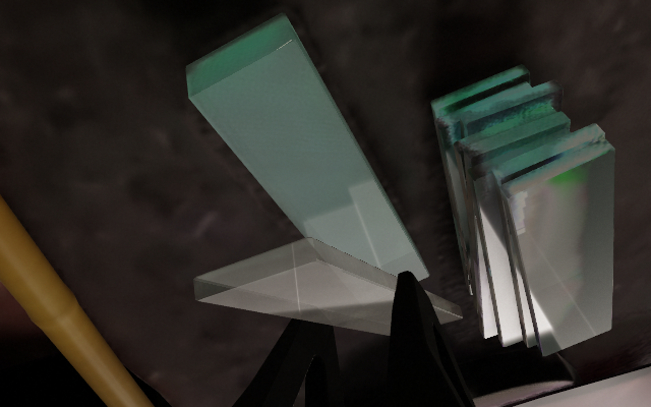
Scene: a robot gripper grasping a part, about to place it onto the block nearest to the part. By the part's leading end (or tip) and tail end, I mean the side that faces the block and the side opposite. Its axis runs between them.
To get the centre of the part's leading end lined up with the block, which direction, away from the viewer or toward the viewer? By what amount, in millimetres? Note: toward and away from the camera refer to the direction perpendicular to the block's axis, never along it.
4 mm toward
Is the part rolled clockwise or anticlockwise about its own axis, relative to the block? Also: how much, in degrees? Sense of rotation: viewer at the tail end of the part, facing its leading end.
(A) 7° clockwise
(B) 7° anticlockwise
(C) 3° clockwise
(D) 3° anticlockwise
B
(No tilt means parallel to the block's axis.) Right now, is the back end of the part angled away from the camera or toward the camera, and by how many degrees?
Away from the camera, 20 degrees
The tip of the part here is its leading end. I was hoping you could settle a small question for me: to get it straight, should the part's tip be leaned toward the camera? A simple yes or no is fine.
No
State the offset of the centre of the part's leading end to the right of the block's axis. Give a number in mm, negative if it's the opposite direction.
-1
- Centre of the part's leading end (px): [364, 295]
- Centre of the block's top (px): [337, 208]
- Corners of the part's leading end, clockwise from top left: [191, 277], [310, 235], [460, 305], [390, 324]
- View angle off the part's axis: 78°
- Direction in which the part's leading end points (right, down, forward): [-0.19, -0.91, 0.38]
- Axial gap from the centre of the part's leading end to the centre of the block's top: 32 mm
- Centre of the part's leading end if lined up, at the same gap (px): [365, 288]
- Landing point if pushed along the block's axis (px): [337, 215]
